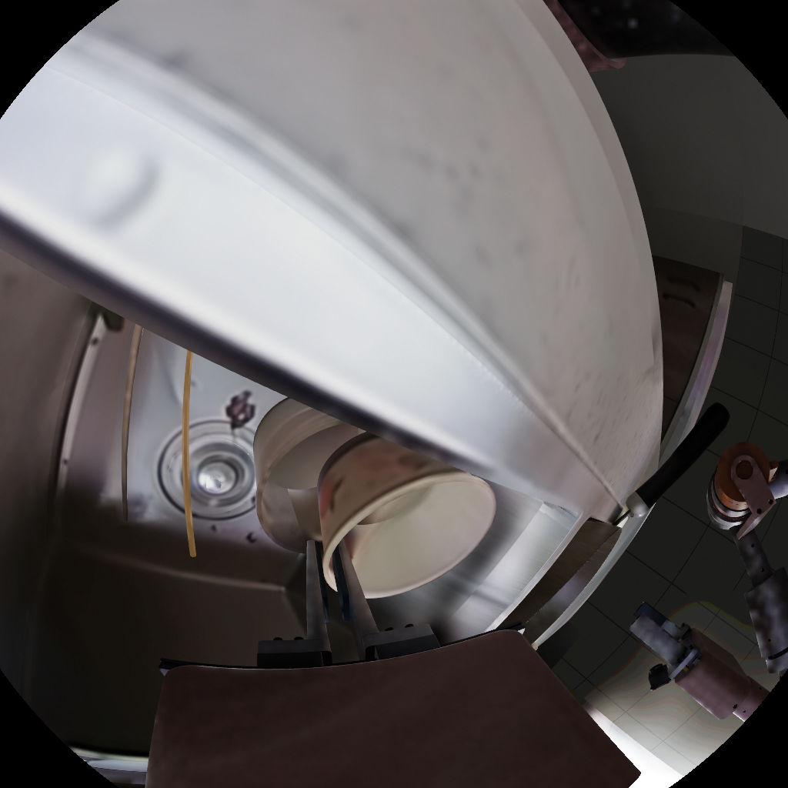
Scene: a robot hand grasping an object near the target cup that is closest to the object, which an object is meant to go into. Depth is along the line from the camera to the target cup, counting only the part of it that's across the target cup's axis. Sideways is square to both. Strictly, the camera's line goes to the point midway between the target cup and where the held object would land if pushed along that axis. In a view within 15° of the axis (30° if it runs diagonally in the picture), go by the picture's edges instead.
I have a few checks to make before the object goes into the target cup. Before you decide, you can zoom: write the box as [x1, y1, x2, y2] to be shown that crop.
[200, 250, 510, 560]
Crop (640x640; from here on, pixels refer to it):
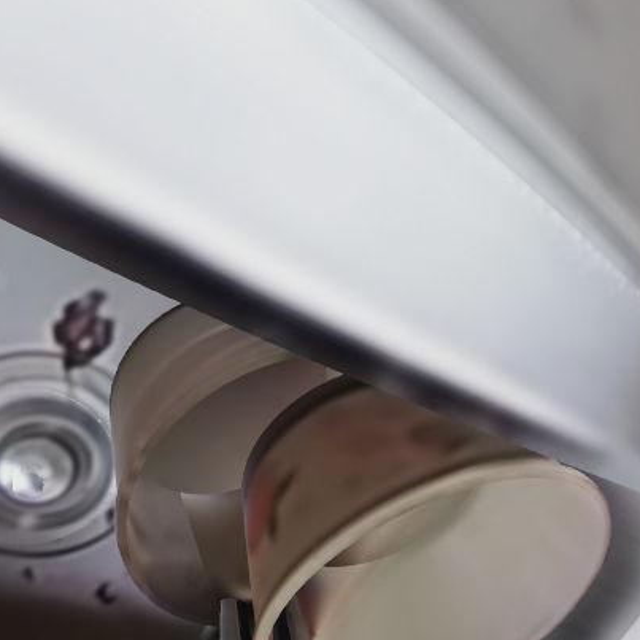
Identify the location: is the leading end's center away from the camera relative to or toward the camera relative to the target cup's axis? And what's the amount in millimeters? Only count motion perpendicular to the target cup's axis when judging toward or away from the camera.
Toward, 3.5 mm
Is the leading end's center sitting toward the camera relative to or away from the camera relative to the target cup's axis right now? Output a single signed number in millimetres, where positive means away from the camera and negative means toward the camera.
-3.5
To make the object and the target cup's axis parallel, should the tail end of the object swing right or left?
Right
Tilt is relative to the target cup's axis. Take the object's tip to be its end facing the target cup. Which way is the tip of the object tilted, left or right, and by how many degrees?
Right, 10 degrees
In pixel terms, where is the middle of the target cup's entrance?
(291, 505)
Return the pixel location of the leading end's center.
(368, 472)
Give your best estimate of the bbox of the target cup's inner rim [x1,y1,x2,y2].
[126, 356, 431, 622]
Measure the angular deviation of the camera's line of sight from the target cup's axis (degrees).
47 degrees
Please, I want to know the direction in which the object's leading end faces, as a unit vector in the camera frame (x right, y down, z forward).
[-0.38, -0.46, 0.80]
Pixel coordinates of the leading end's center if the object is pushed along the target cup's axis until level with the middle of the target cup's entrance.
(351, 452)
